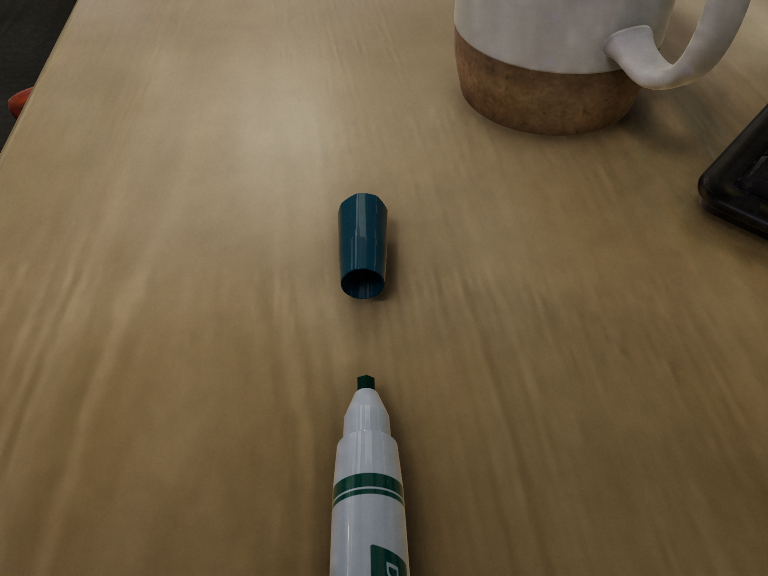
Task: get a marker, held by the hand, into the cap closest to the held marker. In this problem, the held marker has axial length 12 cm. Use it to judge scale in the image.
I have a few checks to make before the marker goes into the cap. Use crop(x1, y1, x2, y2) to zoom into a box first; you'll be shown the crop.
crop(270, 190, 530, 450)
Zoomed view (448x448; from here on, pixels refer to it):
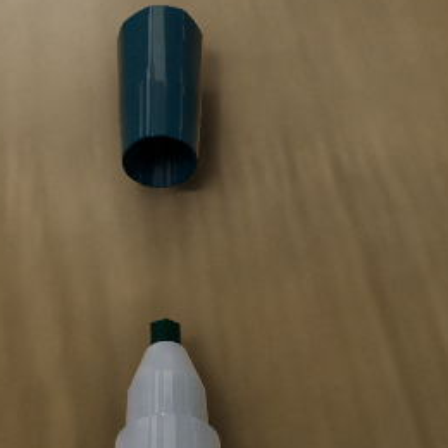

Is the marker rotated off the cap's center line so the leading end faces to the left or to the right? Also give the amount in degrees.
Left, 1°

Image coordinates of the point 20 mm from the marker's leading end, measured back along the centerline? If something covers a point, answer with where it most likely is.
(163, 421)

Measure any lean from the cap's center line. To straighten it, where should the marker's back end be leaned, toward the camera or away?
It should be leaned away from the camera.

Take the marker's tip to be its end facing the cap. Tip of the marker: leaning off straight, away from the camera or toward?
Away

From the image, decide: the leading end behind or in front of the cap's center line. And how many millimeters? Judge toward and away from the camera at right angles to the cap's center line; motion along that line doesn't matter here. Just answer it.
Behind, 3 mm

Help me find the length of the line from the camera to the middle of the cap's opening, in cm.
21.8 cm

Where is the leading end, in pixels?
(162, 320)

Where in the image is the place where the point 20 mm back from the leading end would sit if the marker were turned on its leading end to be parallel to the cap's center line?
(162, 425)

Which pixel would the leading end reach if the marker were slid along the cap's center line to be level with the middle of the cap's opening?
(161, 173)

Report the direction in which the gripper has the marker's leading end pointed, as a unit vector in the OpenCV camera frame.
[-0.03, -0.68, 0.73]

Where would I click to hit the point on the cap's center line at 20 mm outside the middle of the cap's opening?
(159, 245)

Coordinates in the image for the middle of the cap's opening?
(159, 162)

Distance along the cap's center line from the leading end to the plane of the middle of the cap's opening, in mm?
34 mm

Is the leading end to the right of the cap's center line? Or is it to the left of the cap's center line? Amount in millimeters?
0 mm

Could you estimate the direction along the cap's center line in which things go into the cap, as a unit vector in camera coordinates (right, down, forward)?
[-0.02, -0.71, 0.70]
